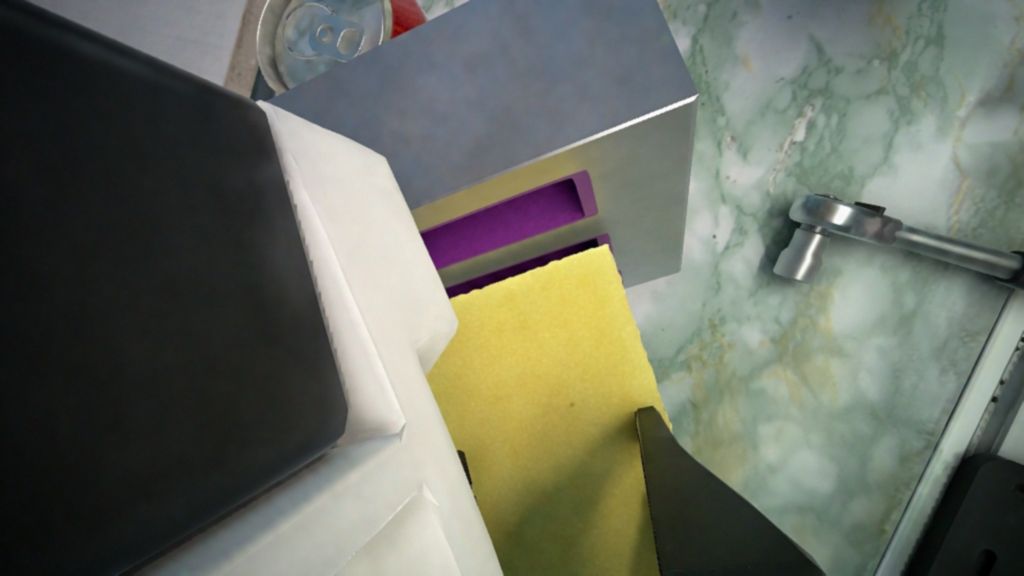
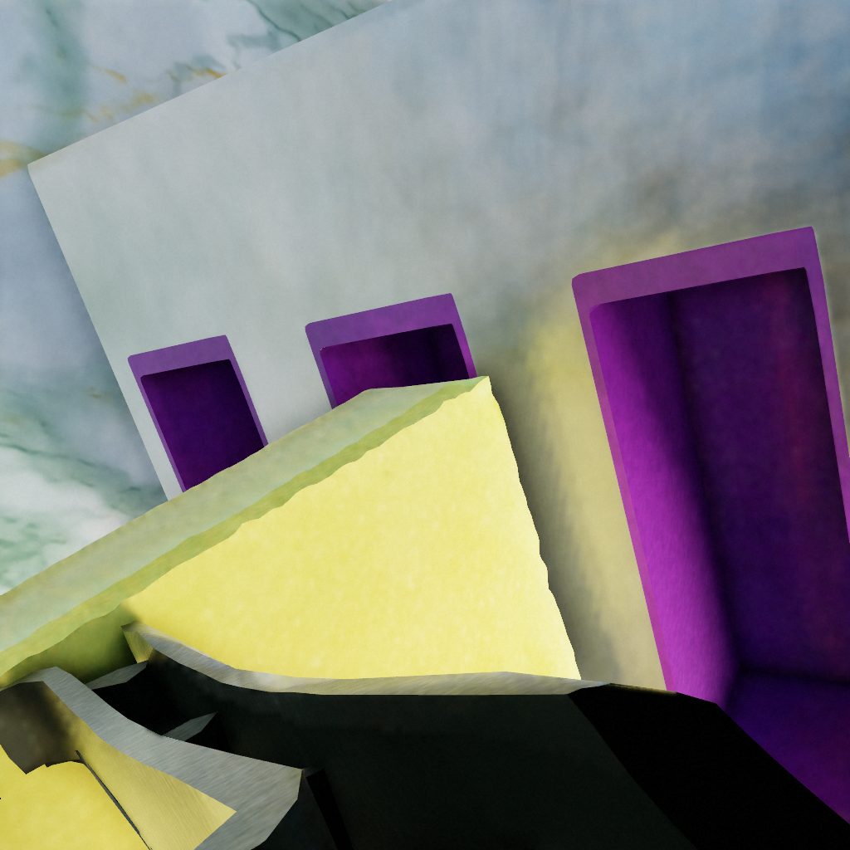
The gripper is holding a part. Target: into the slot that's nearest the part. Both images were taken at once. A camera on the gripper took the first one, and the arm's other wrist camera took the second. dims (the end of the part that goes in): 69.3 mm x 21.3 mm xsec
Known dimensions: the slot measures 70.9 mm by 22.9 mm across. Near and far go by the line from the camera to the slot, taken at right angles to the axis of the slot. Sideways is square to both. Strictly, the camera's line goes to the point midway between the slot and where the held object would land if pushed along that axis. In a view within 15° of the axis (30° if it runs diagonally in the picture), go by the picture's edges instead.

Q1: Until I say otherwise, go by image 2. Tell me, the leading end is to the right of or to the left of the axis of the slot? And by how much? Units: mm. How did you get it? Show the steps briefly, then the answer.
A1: Leading end at (506, 613), slot at (455, 568)
Gap along the axis ≈ 4.0 mm
Pushed straight in, it lands at (518, 596)
Its miss has a component of 66.0 px right
Scale that way ≈ 7.23 px/mm
Offset = 66.0 / 7.23 = 9.1 mm
Answer: 9.1 mm right
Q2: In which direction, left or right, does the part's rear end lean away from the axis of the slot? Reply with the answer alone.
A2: Left
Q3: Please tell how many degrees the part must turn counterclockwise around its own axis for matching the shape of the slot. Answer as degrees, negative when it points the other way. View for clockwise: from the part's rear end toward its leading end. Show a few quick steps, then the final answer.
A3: Across its leading end, its midline runs from (430, 377) to (569, 808)
Matched to the slot, that would run from (434, 377) to (565, 807)
So it's rolled about 1° counterclockwise
Answer: -1
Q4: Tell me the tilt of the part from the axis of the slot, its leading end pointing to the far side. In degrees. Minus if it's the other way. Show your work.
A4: Leading end at (506, 613)
10 mm back along its center line: (459, 657)
If it were straight, that would be at (472, 659)
The difference has a component of 7.9 px to the far side
At about 5.22 px/mm, that's 7.9 / 5.22 = 1.5 mm
Its rear end leans asin(1.5 / 10) = 9° that way, so its leading end points to the near side
Answer: -9
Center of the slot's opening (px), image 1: (502, 281)
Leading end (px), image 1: (507, 282)
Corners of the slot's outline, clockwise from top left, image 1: (397, 304), (596, 237), (605, 259), (428, 317)
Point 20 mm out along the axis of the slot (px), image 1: (515, 336)
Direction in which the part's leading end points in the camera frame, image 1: [-0.29, -0.95, 0.13]
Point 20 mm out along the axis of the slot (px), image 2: (380, 656)
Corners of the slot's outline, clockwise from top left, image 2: (316, 345), (456, 323), (585, 776), (454, 750)
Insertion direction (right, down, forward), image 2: [0.50, -0.41, 0.76]
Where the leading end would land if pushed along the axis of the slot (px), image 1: (505, 271)
